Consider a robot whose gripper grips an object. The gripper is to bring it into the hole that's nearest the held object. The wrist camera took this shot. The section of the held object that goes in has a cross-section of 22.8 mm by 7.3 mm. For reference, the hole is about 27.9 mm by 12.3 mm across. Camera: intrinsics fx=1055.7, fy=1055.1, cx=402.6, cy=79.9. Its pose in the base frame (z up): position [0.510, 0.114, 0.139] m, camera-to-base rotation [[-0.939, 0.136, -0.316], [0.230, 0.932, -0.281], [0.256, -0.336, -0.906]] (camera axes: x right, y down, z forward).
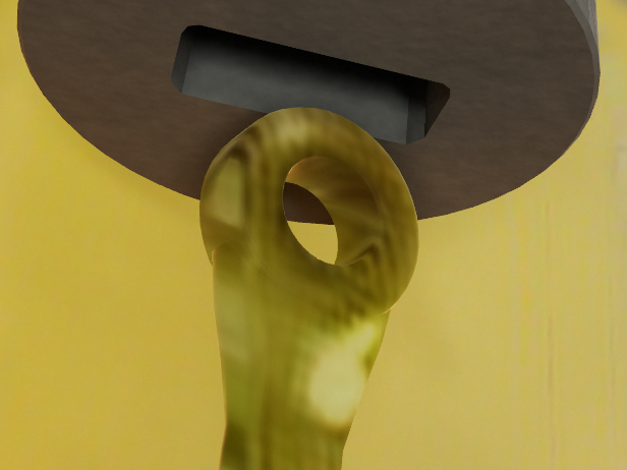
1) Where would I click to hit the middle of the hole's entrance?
(309, 88)

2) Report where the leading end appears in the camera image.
(324, 125)

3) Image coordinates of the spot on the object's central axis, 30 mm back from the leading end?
(290, 404)

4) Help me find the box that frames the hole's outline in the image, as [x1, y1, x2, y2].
[167, 21, 456, 147]

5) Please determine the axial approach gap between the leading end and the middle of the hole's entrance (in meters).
0.0012 m

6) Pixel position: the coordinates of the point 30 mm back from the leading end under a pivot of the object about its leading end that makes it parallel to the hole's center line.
(289, 402)

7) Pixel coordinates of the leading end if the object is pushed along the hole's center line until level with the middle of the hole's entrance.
(325, 116)

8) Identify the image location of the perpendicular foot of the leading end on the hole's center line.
(308, 98)

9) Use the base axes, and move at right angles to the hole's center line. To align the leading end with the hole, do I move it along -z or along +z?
+z

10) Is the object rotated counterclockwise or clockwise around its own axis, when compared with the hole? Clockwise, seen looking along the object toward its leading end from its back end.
Clockwise

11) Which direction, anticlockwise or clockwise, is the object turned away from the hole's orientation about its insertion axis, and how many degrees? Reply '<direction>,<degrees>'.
clockwise,20

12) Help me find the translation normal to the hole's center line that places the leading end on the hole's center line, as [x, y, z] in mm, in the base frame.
[2.1, -2.0, 4.3]

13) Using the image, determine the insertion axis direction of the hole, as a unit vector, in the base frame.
[-0.35, -0.90, -0.25]

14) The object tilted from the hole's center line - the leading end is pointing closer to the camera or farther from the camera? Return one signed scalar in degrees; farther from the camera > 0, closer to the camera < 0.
-1

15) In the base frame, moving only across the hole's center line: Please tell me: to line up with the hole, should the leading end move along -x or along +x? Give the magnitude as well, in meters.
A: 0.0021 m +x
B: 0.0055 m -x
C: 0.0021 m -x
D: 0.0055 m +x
A

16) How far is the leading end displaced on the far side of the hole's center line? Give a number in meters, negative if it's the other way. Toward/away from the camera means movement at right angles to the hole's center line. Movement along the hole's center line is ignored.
+0.0048

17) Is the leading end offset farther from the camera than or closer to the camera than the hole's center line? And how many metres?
Farther, 0.0048 m

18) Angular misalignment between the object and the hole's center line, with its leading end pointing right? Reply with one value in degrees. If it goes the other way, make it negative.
0

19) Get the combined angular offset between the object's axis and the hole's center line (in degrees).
1°

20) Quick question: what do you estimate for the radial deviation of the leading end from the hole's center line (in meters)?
0.0052 m
